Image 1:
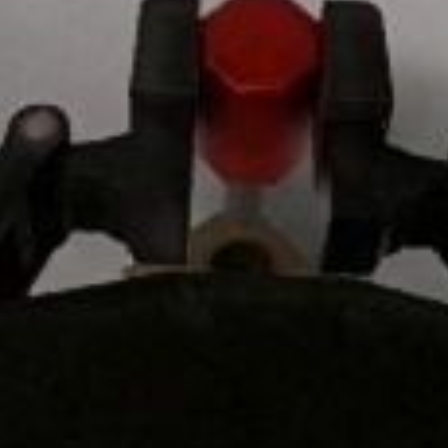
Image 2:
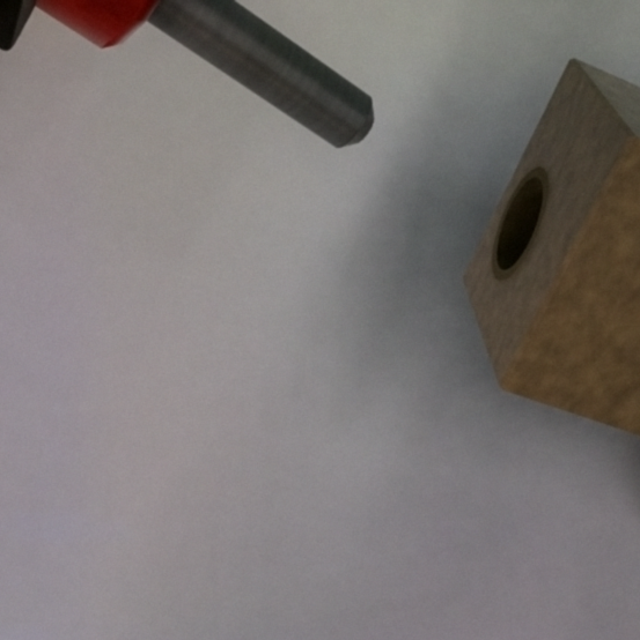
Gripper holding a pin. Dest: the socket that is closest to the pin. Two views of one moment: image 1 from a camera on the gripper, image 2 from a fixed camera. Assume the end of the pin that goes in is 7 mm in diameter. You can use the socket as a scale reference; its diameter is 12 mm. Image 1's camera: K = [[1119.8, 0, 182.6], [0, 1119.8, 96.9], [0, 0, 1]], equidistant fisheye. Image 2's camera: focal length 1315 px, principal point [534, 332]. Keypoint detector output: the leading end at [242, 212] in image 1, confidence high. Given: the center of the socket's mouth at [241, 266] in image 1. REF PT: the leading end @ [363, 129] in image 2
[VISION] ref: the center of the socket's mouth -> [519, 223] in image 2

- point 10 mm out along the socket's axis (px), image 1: [239, 234]
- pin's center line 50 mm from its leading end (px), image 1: [259, 58]
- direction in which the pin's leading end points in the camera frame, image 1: [0.00, 0.49, 0.87]
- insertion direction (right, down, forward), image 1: [0.07, 0.69, 0.72]
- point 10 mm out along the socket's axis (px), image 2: [445, 194]
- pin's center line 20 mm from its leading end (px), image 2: [213, 26]
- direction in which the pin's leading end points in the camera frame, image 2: [0.72, 0.46, 0.51]
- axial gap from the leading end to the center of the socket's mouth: 22 mm
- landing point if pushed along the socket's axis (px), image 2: [538, 198]
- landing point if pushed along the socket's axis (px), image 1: [246, 288]
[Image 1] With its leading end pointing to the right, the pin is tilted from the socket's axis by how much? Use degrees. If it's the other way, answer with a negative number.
-4
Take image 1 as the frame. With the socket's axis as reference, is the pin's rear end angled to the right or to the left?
right
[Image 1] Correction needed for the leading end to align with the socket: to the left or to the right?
left
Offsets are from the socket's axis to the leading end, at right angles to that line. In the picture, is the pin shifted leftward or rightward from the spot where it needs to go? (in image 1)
It's shifted rightward.
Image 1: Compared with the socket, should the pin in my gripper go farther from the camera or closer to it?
It should go farther from the camera.
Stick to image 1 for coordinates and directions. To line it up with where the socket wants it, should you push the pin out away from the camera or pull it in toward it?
Push out
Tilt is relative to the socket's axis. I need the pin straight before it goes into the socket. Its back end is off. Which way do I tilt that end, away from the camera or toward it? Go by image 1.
Away from the camera.
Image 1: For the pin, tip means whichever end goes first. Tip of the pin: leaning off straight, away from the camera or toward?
Away
